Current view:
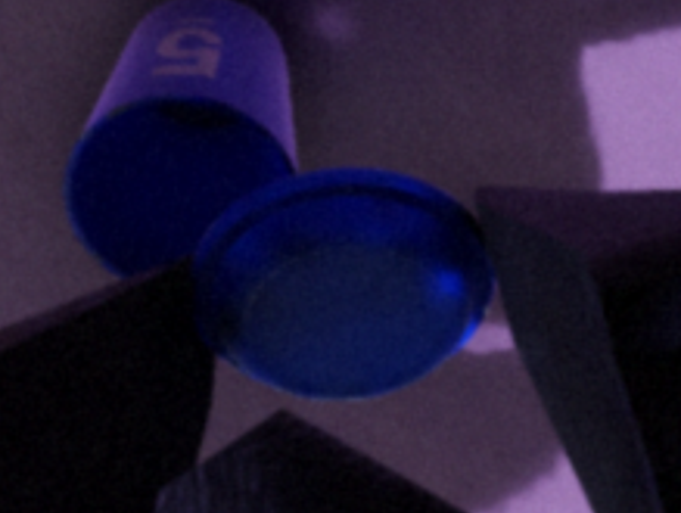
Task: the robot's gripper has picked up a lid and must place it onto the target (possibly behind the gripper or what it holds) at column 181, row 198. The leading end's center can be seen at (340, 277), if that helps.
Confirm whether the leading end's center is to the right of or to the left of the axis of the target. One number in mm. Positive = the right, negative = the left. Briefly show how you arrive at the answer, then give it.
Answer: Leading end at (340, 277), target at (181, 198)
Gap along the axis ≈ 6.1 mm
Pushed straight on, it lands at (340, 247)
Its miss has a component of 162.3 px to the right
Scale that way ≈ 7.77 px/mm
Offset = 162.3 / 7.77 = 20.9 mm
=> 20.9
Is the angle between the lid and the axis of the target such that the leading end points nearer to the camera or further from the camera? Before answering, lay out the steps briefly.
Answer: Leading end at (340, 277)
10 mm back along its center line: (349, 341)
If it were straight, that would be at (341, 332)
The difference has a component of 9.9 px further from the camera
At about 6.85 px/mm, that's 9.9 / 6.85 = 1.4 mm
Its back end leans asin(1.4 / 10) = 8° that way, so its leading end points nearer to the camera
=> nearer
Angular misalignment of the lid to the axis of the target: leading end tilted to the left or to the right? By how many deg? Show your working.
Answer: Leading end at (340, 277)
10 mm back along its center line: (349, 341)
If it were straight, that would be at (341, 332)
The difference has a component of 9.3 px to the right
At about 8.51 px/mm, that's 9.3 / 8.51 = 1.1 mm
Its back end leans asin(1.1 / 10) = 6° that way, so its leading end points to the left
=> 6° left
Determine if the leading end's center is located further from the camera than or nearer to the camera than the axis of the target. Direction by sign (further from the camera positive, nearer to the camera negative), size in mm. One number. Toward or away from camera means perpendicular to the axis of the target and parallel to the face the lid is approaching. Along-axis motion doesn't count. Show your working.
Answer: Leading end at (340, 277), target at (181, 198)
Gap along the axis ≈ 6.1 mm
Pushed straight on, it lands at (340, 247)
Its miss has a component of 33.1 px further from the camera
Scale that way ≈ 6.49 px/mm
Offset = 33.1 / 6.49 = 5.1 mm
=> 5.1
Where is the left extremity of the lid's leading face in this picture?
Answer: (188, 275)
